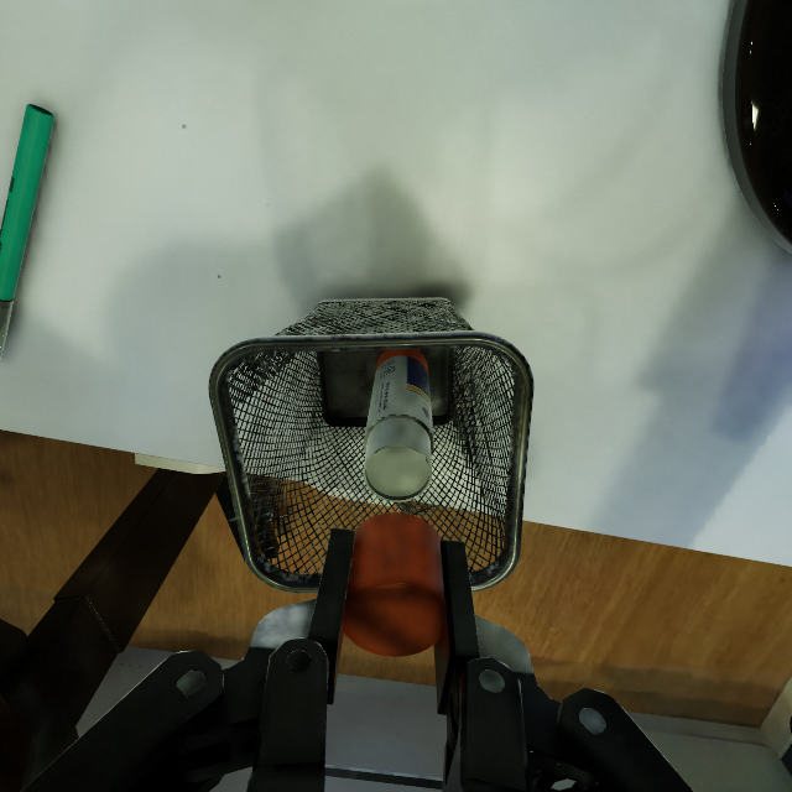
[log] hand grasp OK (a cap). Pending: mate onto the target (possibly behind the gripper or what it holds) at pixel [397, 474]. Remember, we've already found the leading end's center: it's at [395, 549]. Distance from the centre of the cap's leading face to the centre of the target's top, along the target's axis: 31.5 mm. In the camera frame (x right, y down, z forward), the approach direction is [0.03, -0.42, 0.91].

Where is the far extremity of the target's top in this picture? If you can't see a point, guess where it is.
[396, 502]
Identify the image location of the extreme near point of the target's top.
[398, 444]
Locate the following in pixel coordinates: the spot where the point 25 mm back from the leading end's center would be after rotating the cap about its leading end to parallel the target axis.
[393, 621]
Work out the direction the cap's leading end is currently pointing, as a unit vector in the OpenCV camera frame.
[0.02, -0.42, 0.91]
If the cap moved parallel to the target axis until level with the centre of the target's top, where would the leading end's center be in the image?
[398, 486]
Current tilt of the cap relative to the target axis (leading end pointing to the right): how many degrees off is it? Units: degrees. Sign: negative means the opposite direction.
0
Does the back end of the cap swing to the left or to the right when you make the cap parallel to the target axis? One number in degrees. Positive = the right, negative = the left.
0
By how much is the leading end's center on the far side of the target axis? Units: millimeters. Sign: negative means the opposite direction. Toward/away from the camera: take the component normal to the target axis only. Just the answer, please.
+5.1
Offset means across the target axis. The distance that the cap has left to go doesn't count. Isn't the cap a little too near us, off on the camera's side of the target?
No
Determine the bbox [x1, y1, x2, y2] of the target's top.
[363, 444, 431, 501]
